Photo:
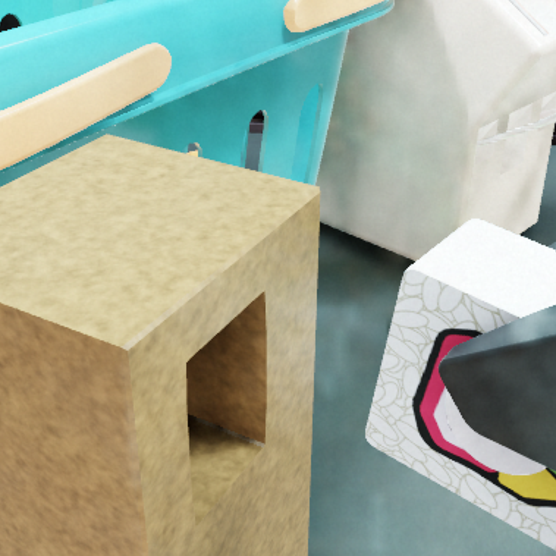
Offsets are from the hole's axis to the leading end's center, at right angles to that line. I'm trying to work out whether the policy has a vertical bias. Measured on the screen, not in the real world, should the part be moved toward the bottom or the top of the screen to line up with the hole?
Bottom
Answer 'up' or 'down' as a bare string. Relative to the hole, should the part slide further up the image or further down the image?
down
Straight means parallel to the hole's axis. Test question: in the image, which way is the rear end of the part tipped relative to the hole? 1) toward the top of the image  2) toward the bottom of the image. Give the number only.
2
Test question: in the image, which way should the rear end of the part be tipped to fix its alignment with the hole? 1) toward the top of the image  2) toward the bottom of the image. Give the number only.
1
